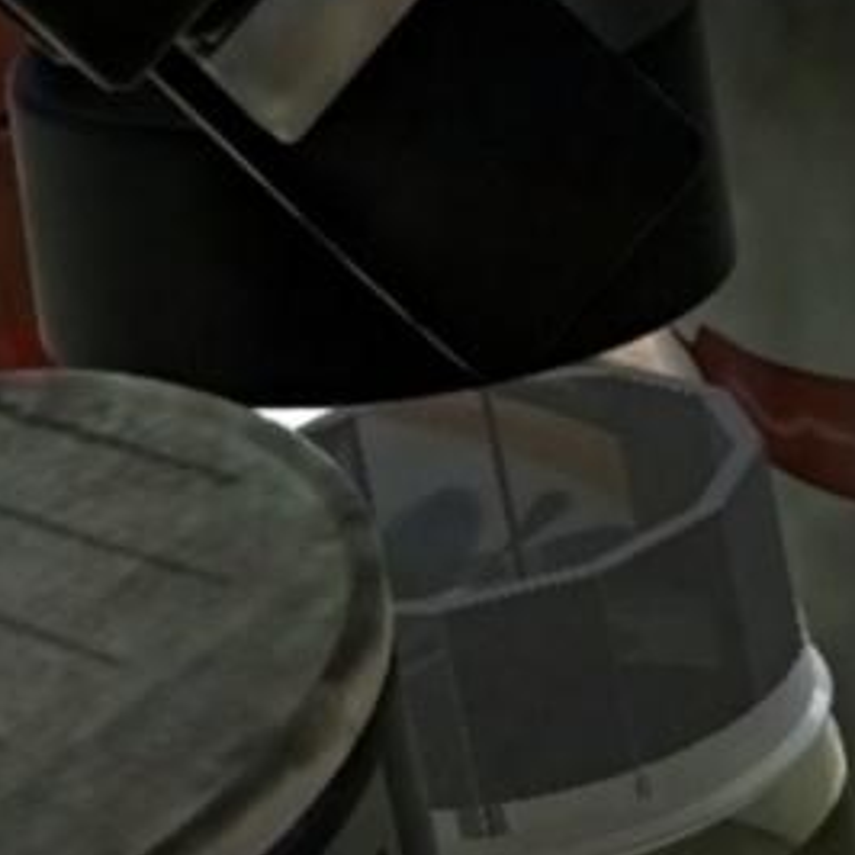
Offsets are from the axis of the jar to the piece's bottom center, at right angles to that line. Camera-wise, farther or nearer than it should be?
Nearer

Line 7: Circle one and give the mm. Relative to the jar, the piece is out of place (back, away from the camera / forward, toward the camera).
Forward, toward the camera, 1.2 mm

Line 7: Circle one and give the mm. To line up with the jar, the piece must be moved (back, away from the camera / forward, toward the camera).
Back, away from the camera, 1.2 mm

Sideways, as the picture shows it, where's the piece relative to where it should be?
Too far left

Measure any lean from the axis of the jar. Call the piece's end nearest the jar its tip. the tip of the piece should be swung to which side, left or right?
right

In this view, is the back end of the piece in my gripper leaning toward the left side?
No

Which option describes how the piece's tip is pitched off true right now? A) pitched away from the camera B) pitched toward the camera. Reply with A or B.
B

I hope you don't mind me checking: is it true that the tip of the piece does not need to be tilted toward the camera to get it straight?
Yes

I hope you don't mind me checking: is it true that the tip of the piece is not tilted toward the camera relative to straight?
No
